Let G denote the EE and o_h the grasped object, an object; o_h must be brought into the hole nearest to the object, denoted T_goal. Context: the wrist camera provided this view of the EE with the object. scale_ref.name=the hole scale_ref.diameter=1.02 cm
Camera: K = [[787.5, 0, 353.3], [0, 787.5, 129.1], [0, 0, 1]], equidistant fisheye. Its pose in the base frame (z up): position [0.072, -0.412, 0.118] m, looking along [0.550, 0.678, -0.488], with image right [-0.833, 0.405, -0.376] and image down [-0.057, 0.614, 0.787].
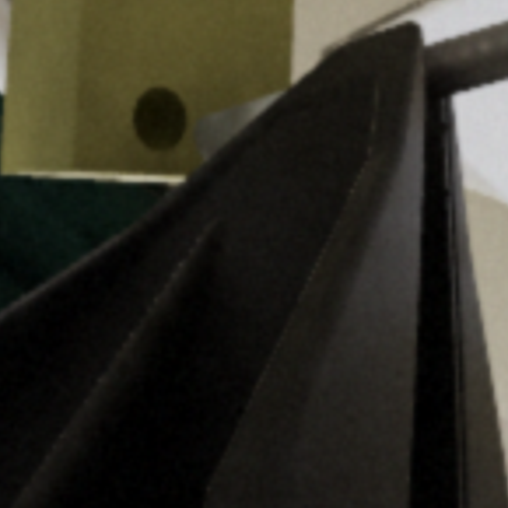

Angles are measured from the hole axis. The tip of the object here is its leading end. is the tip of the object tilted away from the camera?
no
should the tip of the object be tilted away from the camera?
yes
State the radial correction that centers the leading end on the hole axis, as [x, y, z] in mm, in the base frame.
[0.7, -3.8, -1.8]
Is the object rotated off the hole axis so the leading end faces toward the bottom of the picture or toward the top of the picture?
down
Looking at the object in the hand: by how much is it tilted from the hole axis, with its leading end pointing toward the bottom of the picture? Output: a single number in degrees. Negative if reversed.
10.0
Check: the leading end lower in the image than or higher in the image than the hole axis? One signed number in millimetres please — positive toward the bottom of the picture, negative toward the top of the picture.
3.9
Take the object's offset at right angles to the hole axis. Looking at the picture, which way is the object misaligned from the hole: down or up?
Down
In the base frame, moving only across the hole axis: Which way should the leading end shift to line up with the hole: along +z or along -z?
-z
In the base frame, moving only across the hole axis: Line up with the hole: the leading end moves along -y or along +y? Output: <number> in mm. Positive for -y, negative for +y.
3.8
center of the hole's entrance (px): (160, 119)
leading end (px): (208, 140)
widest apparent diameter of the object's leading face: 48 px
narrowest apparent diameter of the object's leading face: 26 px
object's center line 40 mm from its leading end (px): (458, 64)
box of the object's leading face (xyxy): [193, 116, 222, 163]
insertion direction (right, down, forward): [-0.74, 0.06, 0.66]
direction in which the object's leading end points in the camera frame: [-0.88, 0.25, 0.40]
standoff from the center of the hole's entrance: 9.8 mm
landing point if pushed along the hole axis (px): (171, 142)
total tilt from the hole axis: 20.5 degrees
